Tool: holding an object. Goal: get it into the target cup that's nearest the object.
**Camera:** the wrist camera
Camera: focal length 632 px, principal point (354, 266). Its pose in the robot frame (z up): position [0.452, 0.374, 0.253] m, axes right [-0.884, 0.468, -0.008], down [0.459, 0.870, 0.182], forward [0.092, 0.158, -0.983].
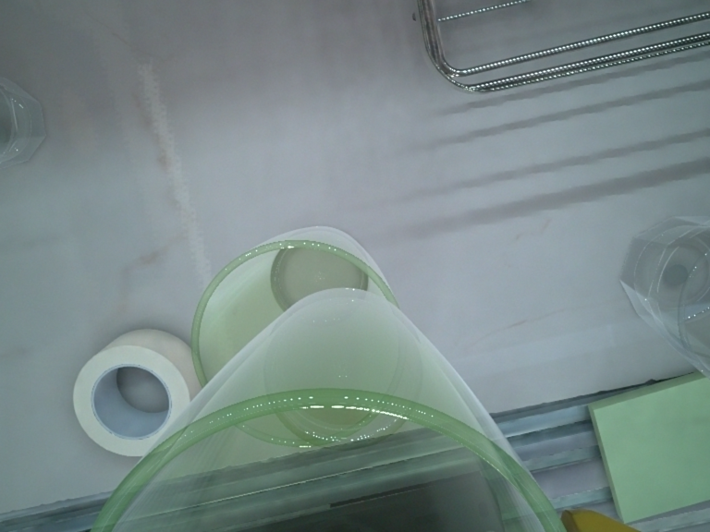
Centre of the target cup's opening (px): (298, 347)
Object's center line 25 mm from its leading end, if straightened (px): (341, 389)
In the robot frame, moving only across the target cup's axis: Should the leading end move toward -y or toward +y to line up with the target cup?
-y
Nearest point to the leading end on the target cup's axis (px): (297, 351)
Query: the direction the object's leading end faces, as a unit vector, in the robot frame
[0.02, 0.01, -1.00]
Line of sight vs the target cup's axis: 18.7°
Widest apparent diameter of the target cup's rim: 203 px
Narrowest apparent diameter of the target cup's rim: 193 px
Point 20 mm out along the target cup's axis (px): (293, 365)
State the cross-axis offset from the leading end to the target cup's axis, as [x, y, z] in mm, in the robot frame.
[12.9, -12.9, 0.0]
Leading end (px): (343, 365)
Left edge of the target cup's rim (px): (197, 329)
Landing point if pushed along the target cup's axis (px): (344, 361)
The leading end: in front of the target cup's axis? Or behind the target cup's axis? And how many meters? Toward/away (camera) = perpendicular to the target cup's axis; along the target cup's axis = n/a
0.002 m behind
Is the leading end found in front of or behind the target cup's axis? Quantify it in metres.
0.002 m behind
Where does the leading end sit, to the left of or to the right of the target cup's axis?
Right
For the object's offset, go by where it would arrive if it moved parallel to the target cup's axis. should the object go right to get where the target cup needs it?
no
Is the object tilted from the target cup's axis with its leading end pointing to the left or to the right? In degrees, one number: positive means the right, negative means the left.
-0.3
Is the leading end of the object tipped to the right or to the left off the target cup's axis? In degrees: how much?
0.3° left
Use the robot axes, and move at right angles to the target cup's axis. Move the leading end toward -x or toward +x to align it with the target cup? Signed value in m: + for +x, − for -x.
+0.013
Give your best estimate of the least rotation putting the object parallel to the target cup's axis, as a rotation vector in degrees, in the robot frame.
[-1, 1, 0]
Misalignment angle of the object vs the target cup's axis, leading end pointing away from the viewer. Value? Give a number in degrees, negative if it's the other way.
+1.4
